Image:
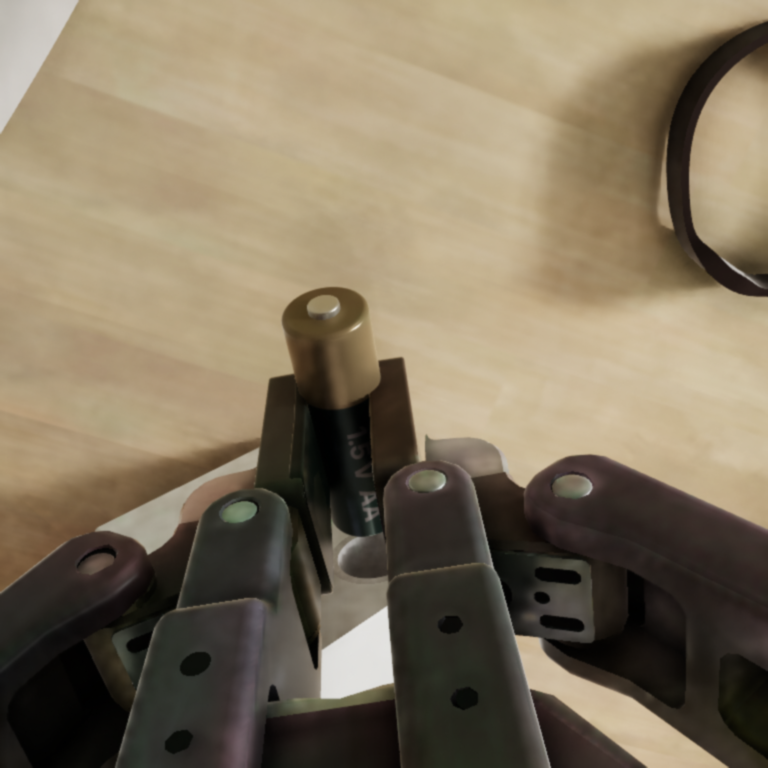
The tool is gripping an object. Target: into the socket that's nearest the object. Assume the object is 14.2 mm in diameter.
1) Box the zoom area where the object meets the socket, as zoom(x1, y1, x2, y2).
zoom(100, 330, 500, 730)
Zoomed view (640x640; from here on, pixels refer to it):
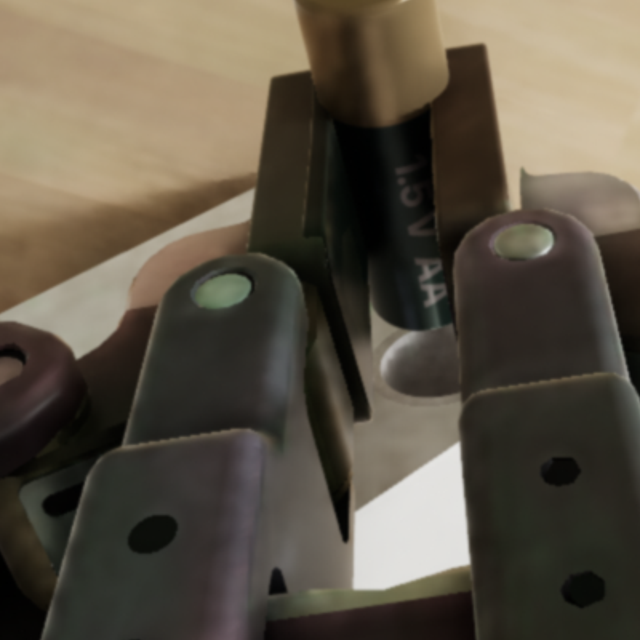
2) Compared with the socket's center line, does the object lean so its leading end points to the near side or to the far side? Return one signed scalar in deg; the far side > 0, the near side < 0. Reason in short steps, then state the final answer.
If it were straight, the object would be seen about 58° from end-on
It's seen about 41° from end-on
Its rear end leans 58 - 41 = 17° to the near side, so its leading end points to the far side
Final answer: 17
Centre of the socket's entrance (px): (442, 357)
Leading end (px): (426, 291)
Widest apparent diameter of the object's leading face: 115 px
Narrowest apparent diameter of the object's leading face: 87 px
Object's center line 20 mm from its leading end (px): (402, 175)
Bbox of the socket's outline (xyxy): [380, 320, 504, 397]
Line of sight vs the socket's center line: 55 degrees
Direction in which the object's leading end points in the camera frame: [0.12, 0.75, 0.65]
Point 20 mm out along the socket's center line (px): (413, 220)
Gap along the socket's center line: 9.9 mm
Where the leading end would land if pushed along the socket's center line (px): (440, 357)
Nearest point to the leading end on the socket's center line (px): (428, 291)
